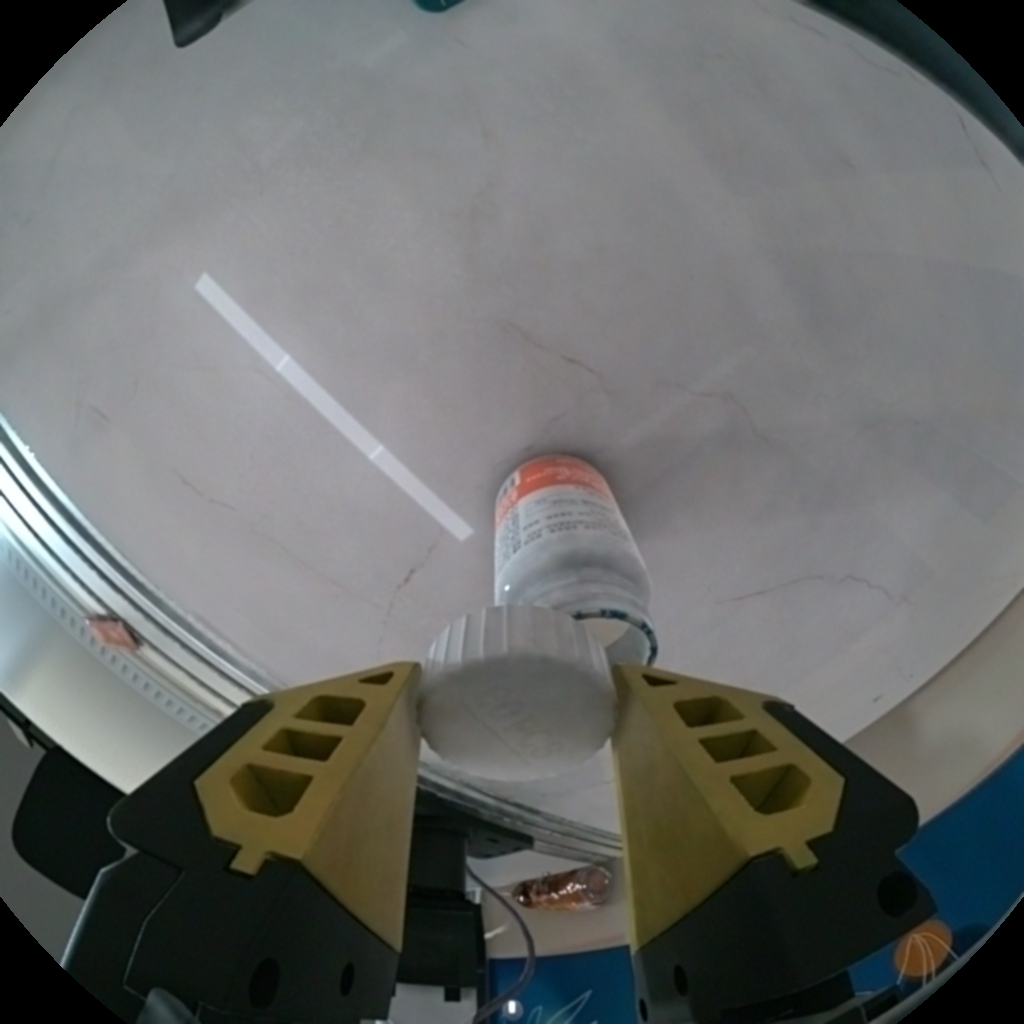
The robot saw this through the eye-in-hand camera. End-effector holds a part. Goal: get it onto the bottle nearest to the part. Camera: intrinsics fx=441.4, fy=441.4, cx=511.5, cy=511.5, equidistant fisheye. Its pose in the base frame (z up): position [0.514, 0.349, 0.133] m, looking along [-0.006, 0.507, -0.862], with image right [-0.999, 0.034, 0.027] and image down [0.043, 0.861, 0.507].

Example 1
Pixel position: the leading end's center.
[516, 678]
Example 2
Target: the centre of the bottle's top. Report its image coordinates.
[587, 665]
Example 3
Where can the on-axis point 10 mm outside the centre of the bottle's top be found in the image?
[593, 698]
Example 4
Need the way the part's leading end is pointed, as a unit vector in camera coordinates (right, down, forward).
[-0.01, -0.36, 0.93]
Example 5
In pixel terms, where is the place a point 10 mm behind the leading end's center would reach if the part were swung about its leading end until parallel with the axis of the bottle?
[517, 714]
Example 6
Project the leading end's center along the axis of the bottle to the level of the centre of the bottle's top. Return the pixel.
[515, 665]
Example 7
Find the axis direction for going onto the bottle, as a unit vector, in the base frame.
[0.00, 0.00, -1.00]
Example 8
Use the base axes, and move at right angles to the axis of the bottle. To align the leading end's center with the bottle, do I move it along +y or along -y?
+y
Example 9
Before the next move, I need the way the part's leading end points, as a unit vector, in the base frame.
[-0.01, 0.16, -0.99]
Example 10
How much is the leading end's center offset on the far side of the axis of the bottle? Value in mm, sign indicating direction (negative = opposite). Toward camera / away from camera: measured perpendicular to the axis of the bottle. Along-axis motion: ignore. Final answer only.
-3.5
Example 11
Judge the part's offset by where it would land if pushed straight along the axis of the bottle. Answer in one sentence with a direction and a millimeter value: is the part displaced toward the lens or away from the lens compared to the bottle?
It is displaced 3.5 mm toward the lens.
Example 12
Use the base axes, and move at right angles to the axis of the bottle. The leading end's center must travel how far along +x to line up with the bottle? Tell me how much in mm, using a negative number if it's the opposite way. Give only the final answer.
-17.1
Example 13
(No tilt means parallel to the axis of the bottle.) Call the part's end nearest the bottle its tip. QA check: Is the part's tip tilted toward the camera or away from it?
The tip is tilted 9° away from the camera.
